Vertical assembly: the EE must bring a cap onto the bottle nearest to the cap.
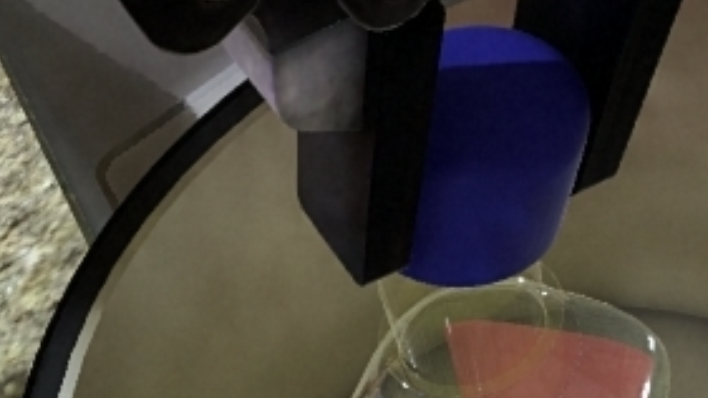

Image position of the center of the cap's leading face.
(457, 208)
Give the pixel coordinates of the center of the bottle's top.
(455, 263)
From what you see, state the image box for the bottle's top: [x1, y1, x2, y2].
[377, 201, 537, 328]
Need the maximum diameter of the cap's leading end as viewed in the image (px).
206
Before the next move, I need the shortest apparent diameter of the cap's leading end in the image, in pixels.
153
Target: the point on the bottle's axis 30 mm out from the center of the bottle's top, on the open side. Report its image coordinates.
(418, 99)
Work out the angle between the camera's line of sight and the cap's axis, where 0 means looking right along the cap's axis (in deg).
46
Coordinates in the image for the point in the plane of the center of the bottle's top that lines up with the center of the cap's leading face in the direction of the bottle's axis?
(464, 242)
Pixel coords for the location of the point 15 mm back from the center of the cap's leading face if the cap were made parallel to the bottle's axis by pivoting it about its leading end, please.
(440, 126)
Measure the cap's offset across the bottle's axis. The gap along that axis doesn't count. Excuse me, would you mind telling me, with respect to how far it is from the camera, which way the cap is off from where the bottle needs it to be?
Too far from the camera
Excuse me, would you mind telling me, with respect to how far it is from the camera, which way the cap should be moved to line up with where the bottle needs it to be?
Nearer the camera
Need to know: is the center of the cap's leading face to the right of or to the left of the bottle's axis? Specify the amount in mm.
2 mm right
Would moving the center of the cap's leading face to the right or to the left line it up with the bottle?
Left
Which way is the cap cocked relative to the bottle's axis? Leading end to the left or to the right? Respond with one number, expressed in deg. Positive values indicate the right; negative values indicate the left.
-16
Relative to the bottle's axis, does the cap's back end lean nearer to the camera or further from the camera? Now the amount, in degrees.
3° nearer
